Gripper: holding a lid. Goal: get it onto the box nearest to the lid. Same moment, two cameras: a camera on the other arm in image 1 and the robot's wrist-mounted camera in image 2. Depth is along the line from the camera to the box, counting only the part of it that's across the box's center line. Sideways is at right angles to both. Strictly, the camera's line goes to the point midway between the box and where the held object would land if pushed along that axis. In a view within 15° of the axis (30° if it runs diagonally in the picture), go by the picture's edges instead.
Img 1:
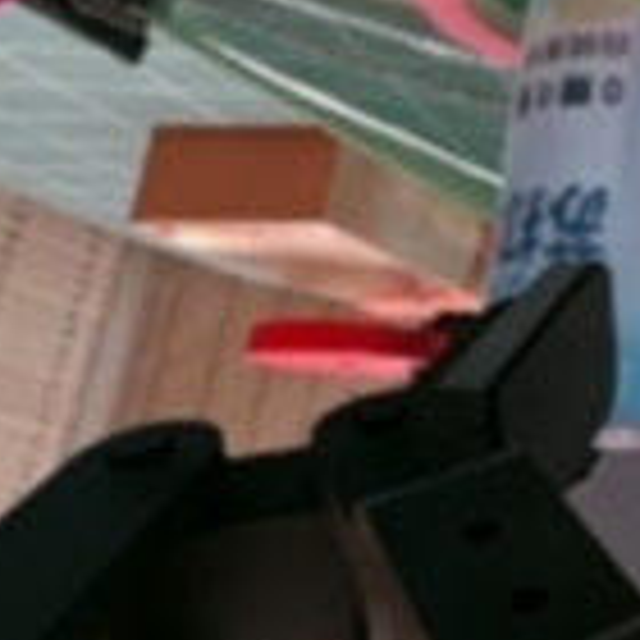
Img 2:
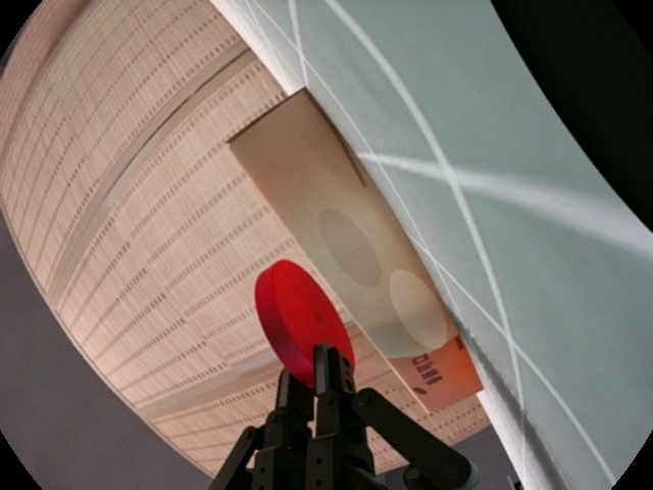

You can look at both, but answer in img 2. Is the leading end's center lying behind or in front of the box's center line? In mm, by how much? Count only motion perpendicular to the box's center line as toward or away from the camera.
Unclear from this view: probably between 16.0 mm in front and 1.0 mm in front. A closer look or another angle would help.
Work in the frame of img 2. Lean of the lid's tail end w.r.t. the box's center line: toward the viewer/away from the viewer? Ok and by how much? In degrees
0°
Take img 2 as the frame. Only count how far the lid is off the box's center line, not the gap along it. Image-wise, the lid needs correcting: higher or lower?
Higher
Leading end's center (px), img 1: (356, 335)
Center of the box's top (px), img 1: (352, 278)
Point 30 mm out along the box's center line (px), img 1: (340, 335)
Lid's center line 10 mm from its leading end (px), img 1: (352, 354)
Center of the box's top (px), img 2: (350, 289)
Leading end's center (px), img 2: (318, 318)
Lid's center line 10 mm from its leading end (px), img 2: (307, 324)
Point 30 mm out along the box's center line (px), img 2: (315, 310)
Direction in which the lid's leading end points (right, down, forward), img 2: [0.82, -0.54, -0.18]
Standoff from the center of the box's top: 29.1 mm
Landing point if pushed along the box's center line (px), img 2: (354, 297)
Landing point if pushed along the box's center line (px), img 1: (367, 279)
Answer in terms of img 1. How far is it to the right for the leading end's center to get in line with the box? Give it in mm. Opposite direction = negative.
-7.3
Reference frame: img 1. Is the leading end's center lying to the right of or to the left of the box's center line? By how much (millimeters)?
7.3 mm right
